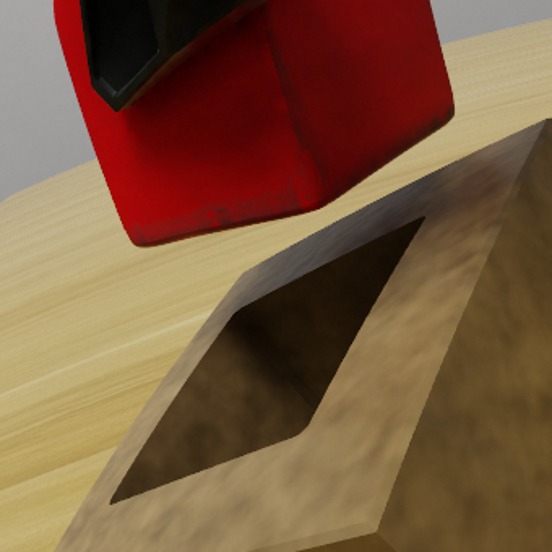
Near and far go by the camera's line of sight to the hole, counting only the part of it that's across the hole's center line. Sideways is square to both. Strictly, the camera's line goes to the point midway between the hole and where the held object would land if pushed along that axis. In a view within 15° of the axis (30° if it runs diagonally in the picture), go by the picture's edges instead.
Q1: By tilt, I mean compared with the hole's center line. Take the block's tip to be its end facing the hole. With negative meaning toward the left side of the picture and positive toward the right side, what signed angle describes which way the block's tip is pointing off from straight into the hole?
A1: -15°

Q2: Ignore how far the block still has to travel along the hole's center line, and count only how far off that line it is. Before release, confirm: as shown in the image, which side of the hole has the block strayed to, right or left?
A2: Right

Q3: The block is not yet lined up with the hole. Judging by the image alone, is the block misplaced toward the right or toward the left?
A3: Toward the right

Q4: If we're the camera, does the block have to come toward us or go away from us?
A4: toward us
